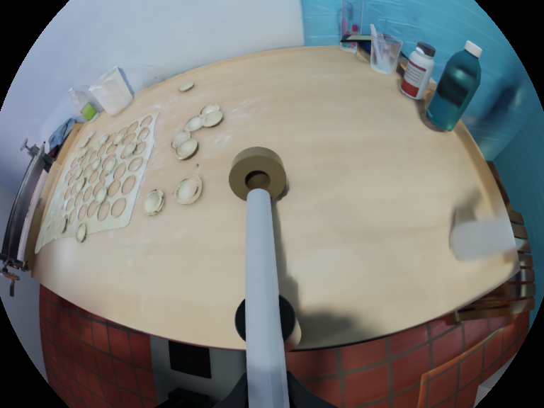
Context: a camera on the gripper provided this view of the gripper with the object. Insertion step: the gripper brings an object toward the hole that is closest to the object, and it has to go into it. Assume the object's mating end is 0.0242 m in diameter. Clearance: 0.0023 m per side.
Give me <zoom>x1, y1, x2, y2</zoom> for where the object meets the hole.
<zoom>190, 150, 330, 290</zoom>
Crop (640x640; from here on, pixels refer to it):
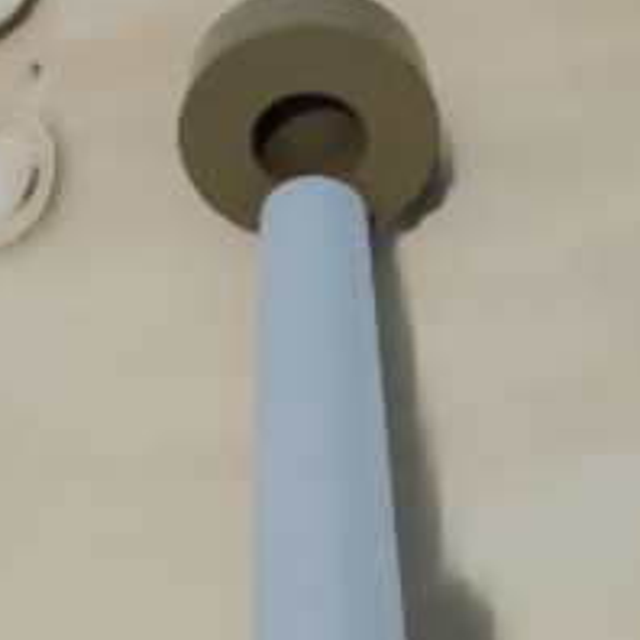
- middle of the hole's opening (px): [309, 142]
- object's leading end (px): [313, 216]
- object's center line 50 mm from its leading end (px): [319, 392]
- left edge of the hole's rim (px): [250, 144]
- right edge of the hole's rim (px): [367, 141]
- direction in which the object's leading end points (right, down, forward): [-0.07, -0.69, 0.72]
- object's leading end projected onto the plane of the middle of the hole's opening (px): [311, 157]
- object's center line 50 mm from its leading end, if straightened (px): [318, 382]
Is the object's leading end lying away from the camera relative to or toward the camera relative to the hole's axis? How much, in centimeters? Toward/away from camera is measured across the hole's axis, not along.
away, 0.44 cm
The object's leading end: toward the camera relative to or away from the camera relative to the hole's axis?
away
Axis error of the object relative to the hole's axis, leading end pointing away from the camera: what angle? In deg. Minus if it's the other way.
-3
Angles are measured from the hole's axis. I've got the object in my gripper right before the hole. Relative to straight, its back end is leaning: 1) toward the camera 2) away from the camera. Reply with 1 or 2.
2
